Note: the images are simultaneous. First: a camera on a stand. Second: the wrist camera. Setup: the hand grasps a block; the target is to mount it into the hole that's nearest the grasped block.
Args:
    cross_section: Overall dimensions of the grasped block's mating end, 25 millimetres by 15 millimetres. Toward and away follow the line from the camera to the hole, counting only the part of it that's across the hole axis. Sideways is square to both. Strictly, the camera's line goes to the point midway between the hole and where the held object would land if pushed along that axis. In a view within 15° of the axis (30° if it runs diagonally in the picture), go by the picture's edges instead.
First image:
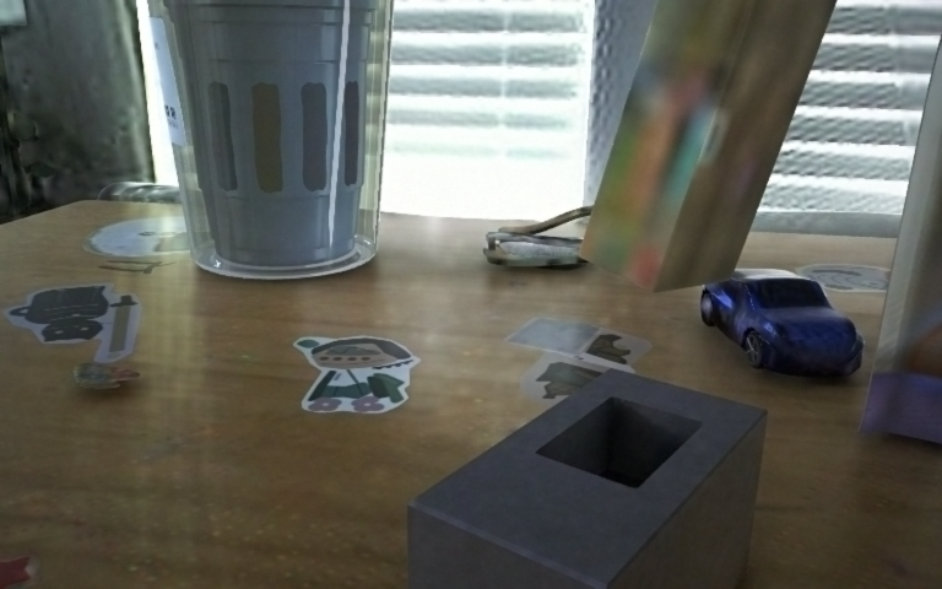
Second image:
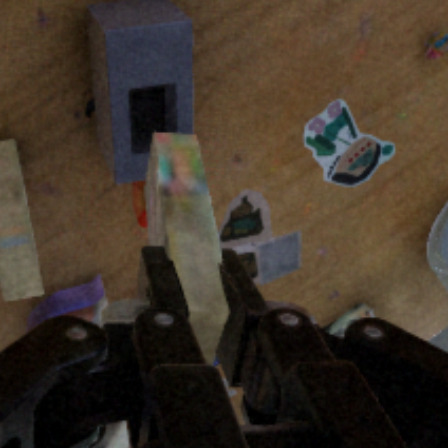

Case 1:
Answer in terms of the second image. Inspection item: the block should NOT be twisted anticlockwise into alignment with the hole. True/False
False

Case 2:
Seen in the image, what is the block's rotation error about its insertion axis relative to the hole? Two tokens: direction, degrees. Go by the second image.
clockwise 8

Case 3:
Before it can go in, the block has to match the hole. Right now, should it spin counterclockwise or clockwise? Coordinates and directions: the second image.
counterclockwise

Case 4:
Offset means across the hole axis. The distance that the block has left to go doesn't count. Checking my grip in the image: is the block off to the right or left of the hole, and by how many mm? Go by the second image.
Left, 3.2 mm

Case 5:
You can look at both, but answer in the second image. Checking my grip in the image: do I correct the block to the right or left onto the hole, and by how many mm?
Right, 3.2 mm

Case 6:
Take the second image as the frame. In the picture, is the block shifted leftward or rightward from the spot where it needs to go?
It's shifted leftward.

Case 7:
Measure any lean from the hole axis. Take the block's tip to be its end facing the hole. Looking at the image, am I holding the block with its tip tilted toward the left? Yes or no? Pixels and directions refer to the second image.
No

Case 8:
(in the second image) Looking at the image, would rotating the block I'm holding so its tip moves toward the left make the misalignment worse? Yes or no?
No

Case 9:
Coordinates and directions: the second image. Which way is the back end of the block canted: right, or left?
It's canted left.
